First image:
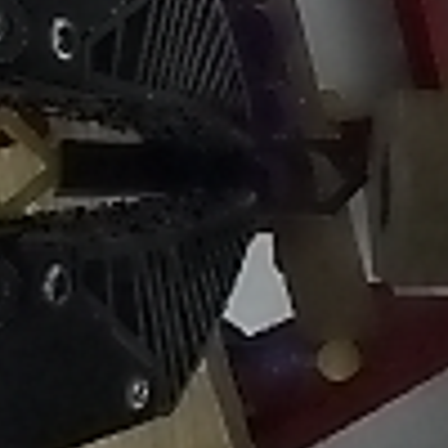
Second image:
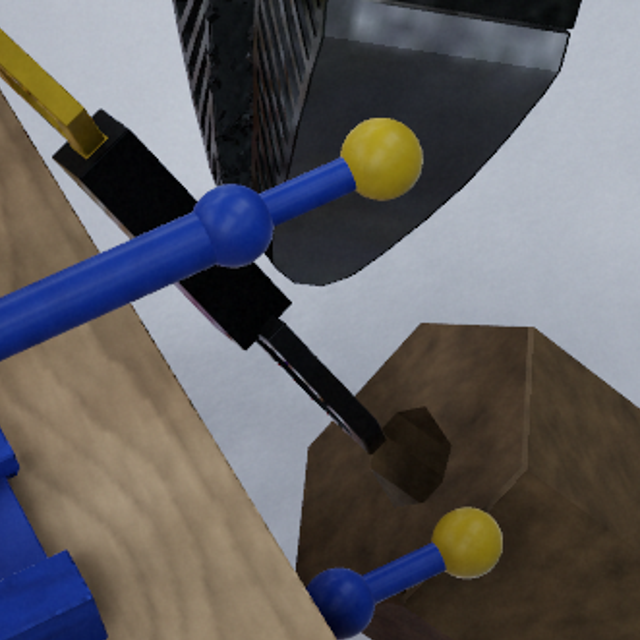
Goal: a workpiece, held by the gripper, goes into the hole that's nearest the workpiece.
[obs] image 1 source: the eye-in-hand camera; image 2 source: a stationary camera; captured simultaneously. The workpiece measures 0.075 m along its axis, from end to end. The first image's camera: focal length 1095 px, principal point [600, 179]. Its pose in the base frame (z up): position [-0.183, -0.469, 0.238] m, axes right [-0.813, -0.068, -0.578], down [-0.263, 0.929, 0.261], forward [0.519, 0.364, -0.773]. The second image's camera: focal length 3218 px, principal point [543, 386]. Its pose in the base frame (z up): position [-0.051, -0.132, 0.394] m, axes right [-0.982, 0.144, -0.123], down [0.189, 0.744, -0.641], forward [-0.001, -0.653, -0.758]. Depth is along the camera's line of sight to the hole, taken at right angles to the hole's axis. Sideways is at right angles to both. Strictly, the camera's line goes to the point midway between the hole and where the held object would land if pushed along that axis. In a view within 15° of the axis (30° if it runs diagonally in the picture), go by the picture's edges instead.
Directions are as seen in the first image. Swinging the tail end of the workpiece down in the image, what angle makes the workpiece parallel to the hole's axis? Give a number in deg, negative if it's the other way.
1
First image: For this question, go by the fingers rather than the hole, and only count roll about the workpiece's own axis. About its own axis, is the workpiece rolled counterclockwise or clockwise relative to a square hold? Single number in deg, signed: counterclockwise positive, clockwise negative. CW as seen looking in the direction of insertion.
11
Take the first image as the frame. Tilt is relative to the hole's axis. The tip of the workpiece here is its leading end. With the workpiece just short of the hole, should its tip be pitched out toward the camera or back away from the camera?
Out toward the camera
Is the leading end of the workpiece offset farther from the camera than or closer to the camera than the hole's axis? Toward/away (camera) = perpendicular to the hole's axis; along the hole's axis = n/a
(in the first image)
farther
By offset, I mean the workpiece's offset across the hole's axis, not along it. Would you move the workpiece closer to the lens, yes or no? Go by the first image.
Yes
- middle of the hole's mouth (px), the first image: [384, 188]
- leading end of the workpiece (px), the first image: [367, 179]
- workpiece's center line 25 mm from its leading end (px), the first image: [240, 174]
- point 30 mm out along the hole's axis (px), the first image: [227, 185]
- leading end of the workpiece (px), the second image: [378, 446]
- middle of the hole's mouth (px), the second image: [410, 456]
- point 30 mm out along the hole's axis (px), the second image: [235, 331]
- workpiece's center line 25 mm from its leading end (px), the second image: [256, 317]
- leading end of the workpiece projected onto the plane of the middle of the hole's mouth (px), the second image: [396, 459]
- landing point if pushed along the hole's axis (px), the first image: [383, 179]
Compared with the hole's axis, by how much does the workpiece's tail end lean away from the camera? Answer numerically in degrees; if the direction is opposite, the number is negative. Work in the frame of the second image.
-1
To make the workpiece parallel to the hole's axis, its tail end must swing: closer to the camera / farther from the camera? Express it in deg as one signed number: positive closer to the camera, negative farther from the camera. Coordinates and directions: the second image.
-1
